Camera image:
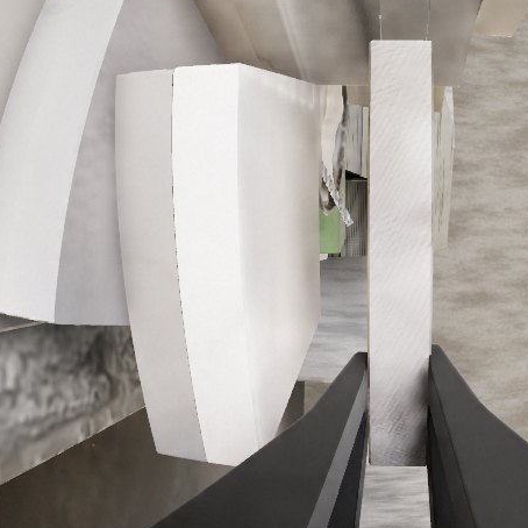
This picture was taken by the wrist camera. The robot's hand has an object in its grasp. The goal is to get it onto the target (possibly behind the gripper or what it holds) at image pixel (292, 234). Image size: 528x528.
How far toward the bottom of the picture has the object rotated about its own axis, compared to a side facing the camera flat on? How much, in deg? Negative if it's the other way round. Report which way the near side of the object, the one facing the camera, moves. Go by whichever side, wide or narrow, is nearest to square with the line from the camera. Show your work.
Across its leading end, its midline runs from (379, 387) to (380, 90)
Square to the camera, that would run from (378, 392) to (381, 94)
So it's rolled about 6° toward the bottom of the picture
=> 6
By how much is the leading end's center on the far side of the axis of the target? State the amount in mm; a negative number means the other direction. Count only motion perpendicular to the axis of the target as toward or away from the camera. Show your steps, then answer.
Leading end at (379, 243), target at (292, 234)
Gap along the axis ≈ 26.8 mm
Pushed straight on, it lands at (297, 241)
Its miss has a component of 5.4 px further from the camera
Scale that way ≈ 0.68 px/mm
Offset = 5.4 / 0.68 = 7.9 mm
=> 7.9
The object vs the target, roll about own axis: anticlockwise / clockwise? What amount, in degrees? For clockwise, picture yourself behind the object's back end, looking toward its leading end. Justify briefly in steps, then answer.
Across its leading end, its midline runs from (379, 387) to (380, 90)
Matched to the target, that would run from (380, 376) to (379, 87)
So it's rolled about 10° clockwise
=> Clockwise, 10 deg
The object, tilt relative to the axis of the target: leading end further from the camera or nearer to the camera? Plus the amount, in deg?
Further, 1 deg
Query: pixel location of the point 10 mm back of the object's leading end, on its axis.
(410, 243)
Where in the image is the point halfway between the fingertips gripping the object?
(397, 366)
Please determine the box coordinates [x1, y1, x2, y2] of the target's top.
[231, 48, 322, 471]
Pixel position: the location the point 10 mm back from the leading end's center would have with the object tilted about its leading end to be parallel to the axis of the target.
(410, 244)
